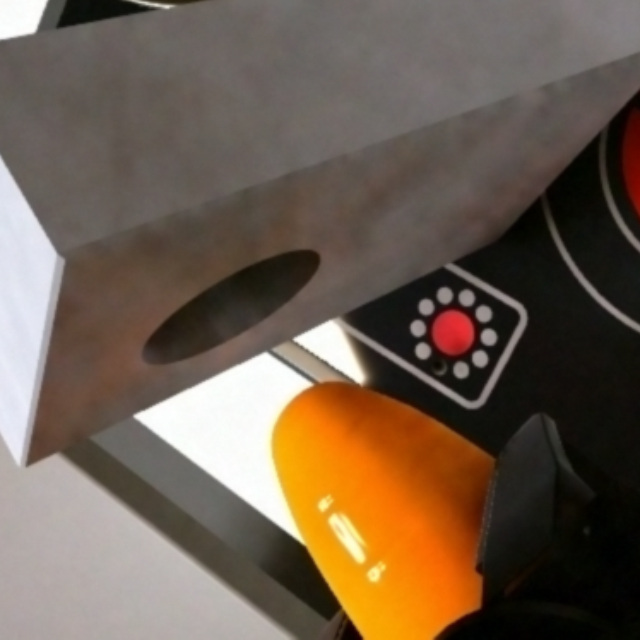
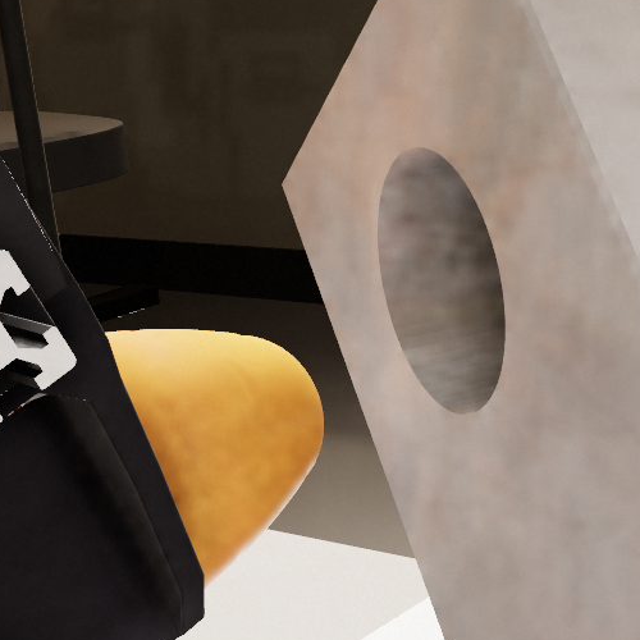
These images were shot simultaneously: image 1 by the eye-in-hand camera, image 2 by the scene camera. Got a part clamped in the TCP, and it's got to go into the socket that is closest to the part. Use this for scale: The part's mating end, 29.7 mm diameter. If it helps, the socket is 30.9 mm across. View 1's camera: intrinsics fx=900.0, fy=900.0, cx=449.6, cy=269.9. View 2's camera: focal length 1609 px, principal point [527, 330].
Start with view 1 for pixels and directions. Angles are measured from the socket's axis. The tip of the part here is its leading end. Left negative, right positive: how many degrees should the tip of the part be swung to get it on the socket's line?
12°
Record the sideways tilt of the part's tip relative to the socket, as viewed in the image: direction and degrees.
Left, 12°
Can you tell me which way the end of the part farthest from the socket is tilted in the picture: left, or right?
Right
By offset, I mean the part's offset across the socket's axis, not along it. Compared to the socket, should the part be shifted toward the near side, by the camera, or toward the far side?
Toward the near side, 13.1 mm.
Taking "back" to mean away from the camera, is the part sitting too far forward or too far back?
too far back
